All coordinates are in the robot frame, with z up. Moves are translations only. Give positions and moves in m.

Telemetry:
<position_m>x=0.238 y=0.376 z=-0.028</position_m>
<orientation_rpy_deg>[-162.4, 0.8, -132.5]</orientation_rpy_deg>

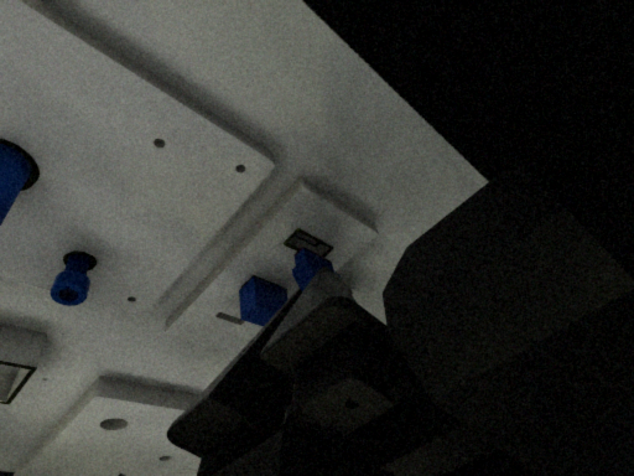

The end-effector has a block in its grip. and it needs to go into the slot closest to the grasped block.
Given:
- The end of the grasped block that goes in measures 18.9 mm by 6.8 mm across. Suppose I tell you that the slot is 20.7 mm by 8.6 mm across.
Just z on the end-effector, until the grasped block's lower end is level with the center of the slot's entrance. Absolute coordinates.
x=0.238 y=0.376 z=-0.034
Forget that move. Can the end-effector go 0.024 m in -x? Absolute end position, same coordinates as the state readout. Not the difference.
x=0.214 y=0.376 z=-0.028
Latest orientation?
[-162.4, 0.8, -132.5]
